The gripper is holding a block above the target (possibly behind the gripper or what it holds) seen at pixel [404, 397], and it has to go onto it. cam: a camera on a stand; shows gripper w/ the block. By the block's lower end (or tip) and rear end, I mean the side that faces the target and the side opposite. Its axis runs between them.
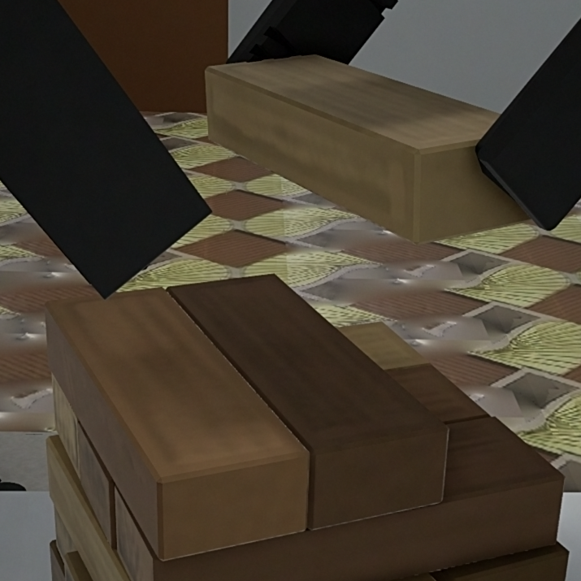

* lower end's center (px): (357, 176)
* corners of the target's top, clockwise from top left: (319, 380), (432, 362), (494, 414), (374, 436)
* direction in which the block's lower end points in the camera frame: [0.01, 0.91, 0.42]
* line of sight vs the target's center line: 64°
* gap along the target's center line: 39.8 mm
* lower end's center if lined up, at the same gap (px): (420, 174)
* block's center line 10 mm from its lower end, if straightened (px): (360, 113)
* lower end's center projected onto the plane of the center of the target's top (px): (346, 400)
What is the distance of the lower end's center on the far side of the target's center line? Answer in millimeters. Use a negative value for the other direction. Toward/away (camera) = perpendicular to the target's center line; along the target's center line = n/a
-2.7
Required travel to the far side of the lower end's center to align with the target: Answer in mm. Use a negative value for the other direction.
2.7
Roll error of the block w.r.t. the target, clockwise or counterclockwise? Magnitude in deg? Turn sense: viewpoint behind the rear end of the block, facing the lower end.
6° counterclockwise
